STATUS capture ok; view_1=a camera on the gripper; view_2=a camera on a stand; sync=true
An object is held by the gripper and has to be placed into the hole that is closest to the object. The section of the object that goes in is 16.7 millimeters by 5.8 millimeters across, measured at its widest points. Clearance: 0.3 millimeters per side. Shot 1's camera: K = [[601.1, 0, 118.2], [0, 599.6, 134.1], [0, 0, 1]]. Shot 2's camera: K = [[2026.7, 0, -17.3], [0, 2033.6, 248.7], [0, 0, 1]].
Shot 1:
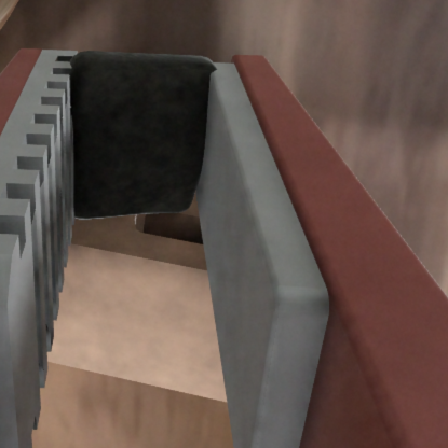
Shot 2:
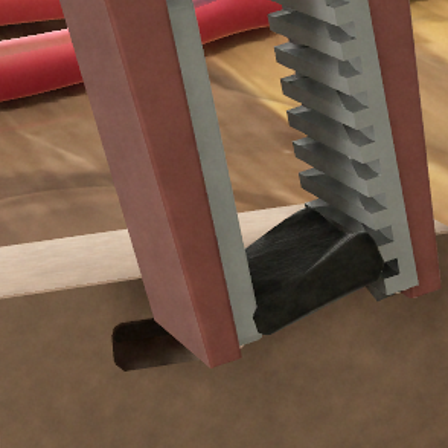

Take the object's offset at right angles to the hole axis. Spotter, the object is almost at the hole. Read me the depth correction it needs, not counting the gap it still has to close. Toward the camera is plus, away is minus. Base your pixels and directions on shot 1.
-12.2 mm

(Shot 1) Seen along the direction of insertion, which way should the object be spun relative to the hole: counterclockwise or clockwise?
It should be spun clockwise.

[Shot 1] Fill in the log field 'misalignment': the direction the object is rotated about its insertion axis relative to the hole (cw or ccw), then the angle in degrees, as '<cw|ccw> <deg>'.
ccw 19.9

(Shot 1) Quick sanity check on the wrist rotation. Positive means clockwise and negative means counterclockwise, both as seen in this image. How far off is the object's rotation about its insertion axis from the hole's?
-19.9°

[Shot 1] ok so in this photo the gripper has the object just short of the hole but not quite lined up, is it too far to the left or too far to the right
too far to the left

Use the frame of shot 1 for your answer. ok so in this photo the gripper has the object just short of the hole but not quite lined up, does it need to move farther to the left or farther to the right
farther to the right

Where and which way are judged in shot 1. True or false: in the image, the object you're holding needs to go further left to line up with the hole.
False

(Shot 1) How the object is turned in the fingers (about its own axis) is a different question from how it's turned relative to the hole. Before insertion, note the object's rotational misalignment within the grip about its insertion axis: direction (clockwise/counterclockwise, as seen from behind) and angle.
Counterclockwise, 10.6°

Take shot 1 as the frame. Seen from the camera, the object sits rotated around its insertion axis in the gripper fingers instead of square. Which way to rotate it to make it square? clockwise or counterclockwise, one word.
clockwise
